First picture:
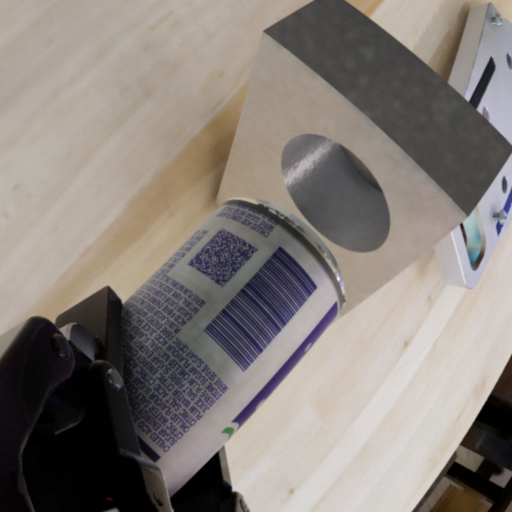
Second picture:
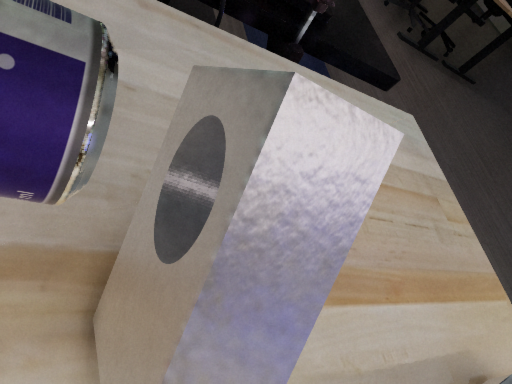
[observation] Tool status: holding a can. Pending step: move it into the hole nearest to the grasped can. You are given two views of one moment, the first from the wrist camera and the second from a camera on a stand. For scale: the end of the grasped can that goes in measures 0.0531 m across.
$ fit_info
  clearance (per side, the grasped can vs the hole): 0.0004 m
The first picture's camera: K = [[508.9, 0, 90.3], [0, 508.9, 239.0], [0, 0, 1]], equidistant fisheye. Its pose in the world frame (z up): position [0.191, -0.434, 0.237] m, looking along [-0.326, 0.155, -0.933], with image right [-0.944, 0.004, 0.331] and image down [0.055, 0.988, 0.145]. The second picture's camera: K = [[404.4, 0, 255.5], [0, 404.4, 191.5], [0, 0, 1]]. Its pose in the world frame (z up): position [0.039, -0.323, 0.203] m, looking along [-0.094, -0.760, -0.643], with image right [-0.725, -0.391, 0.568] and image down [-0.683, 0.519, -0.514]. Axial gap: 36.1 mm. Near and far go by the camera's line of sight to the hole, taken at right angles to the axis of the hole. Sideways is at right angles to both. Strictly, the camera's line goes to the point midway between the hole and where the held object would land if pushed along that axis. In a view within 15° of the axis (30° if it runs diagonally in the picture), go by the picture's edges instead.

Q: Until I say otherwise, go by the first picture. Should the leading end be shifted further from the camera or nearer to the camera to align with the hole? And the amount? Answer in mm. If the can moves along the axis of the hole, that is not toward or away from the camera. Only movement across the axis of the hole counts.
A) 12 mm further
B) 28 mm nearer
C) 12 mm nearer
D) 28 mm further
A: A
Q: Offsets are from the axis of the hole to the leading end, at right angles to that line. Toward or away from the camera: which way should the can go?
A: Away from the camera
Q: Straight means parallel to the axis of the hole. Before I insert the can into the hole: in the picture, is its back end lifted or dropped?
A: Dropped
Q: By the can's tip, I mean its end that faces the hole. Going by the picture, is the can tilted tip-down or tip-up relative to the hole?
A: tip-up
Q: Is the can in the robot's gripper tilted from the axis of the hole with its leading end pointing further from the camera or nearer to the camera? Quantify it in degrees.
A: Nearer, 4°
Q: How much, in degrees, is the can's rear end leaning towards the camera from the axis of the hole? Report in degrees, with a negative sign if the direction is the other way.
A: -4
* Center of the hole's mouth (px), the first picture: [332, 195]
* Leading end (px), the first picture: [289, 248]
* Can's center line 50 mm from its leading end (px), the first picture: [187, 358]
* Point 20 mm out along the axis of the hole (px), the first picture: [300, 225]
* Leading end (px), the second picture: [93, 119]
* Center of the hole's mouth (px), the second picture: [185, 187]
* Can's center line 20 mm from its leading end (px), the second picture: [15, 97]
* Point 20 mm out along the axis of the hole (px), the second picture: [130, 169]
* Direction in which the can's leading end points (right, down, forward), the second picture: [0.80, 0.19, 0.56]
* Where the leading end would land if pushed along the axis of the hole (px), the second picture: [202, 160]
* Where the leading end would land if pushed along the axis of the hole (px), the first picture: [352, 189]
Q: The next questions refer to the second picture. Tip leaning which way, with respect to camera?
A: Away from the camera.
